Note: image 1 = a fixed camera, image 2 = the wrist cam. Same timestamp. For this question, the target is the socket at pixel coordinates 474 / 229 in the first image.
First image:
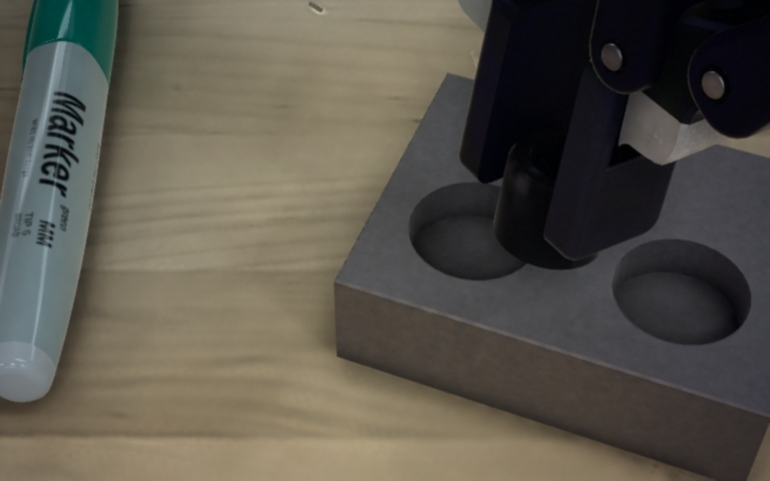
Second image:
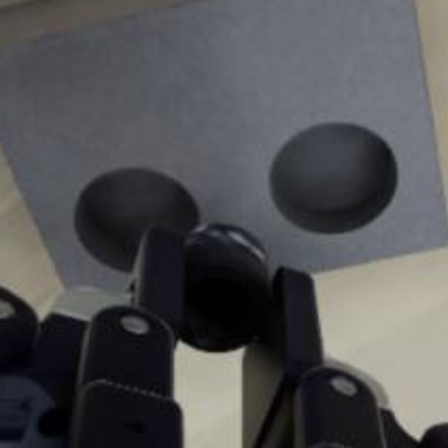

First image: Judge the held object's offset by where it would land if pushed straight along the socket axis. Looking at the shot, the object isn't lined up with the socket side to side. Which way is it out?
Right
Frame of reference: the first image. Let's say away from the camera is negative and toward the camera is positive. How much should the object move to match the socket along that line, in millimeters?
-10.4 mm
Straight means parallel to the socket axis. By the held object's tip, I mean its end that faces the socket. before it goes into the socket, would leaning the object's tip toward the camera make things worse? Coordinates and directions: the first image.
yes
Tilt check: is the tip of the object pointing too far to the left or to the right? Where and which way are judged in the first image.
left
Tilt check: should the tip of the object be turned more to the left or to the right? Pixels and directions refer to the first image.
right
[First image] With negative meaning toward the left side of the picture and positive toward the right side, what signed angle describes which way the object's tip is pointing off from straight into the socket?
-4.8°
